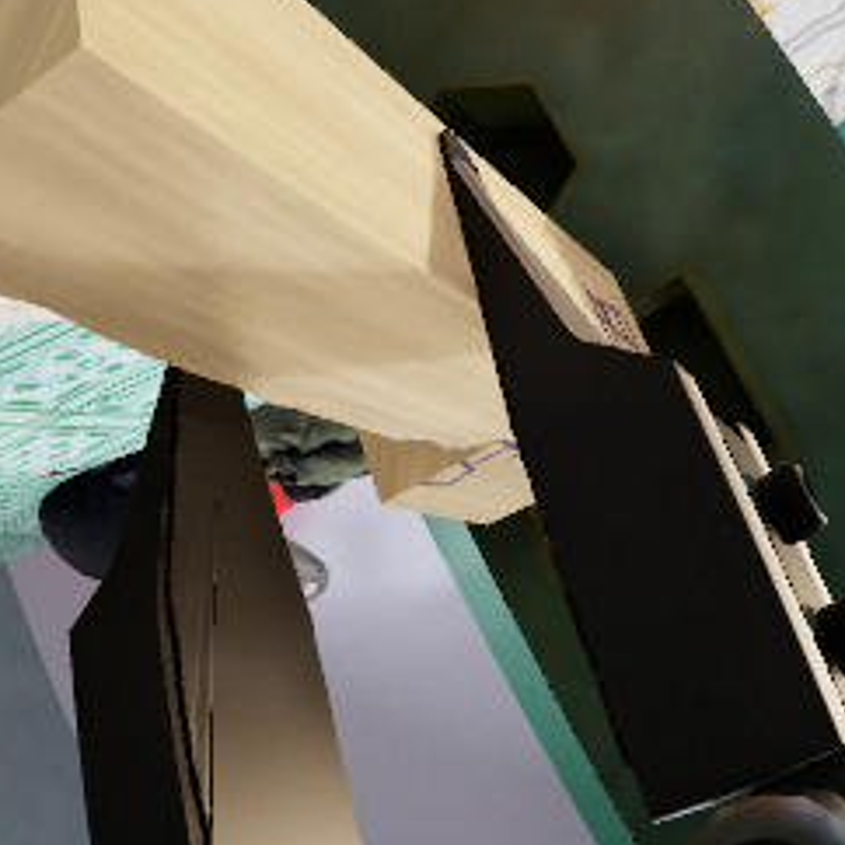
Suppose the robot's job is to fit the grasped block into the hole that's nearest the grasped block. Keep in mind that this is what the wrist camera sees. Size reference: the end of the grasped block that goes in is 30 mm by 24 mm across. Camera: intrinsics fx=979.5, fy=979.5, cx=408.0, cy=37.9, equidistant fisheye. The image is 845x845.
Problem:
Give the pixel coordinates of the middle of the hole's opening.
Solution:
(621, 425)
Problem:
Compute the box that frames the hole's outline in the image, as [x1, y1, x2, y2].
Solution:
[468, 274, 782, 570]
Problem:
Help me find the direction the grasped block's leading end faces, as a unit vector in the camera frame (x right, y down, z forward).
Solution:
[0.50, 0.49, 0.72]
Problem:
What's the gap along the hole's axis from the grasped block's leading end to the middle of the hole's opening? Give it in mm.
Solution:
Hard to tell from nearly end-on: roughly 0 to 12 mm. A side view would settle it.
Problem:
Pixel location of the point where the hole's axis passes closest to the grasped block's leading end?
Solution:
(614, 428)
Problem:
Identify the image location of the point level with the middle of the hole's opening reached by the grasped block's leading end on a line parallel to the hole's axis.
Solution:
(561, 399)
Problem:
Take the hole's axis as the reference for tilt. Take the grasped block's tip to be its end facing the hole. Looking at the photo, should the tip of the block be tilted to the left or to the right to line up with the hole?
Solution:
To the left.
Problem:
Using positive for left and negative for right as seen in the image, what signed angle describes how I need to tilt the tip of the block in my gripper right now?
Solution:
10°
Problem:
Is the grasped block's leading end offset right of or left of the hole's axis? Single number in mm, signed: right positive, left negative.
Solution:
-9
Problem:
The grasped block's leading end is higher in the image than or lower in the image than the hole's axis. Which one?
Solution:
Higher
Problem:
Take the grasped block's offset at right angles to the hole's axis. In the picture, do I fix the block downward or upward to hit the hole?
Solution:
Fix it downward in the picture.
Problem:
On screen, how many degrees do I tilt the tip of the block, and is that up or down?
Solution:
12°, up
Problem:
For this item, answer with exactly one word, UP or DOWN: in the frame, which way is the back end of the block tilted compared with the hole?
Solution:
UP
